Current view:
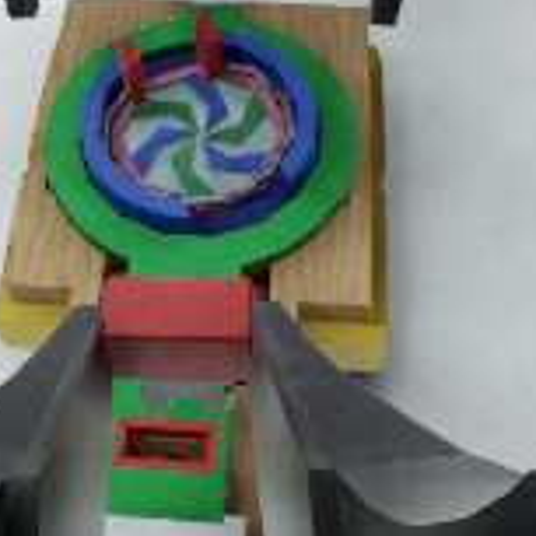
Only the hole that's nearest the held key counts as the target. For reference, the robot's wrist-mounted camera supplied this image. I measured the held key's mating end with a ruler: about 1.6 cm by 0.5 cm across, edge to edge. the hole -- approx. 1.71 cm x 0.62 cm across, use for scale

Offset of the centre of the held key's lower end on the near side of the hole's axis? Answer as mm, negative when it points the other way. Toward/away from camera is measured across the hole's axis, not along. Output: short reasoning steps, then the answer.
Lower end at (188, 404), hole at (166, 444)
Gap along the axis ≈ 29.5 mm
Pushed straight in, it lands at (195, 449)
Its miss has a component of 10.6 px to the near side
Scale that way ≈ 4.25 px/mm
Offset = 10.6 / 4.25 = 2.5 mm
Answer: 2.5

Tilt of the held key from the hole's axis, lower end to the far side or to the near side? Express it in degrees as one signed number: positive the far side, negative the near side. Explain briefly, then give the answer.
If it were straight, the held key would be seen about 20° from end-on
It's seen about 16° from end-on
Its upper end leans 20 - 16 = 4° to the near side, so its lower end points to the far side
Answer: 4

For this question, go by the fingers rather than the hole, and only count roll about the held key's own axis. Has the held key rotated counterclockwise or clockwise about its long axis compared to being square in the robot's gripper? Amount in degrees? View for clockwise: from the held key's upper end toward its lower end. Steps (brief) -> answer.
Across its lower end, its midline runs from (151, 404) to (225, 405)
Square in the fingers, that would run from (151, 405) to (225, 404)
So it's rolled about 2° clockwise
Answer: clockwise, 2°

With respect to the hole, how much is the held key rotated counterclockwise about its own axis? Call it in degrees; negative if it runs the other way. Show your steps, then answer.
Across its lower end, its midline runs from (151, 404) to (225, 405)
Matched to the hole, that would run from (151, 401) to (225, 407)
So it's rolled about 3° counterclockwise
Answer: 3

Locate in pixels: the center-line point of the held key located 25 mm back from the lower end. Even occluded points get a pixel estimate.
(183, 365)

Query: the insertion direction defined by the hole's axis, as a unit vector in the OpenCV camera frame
[0.02, 0.52, 0.86]

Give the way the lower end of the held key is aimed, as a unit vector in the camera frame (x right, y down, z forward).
[0.00, 0.45, 0.89]

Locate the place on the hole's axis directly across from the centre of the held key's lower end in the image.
(154, 399)

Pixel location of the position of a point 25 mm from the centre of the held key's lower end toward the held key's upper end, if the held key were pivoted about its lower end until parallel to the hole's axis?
(180, 355)
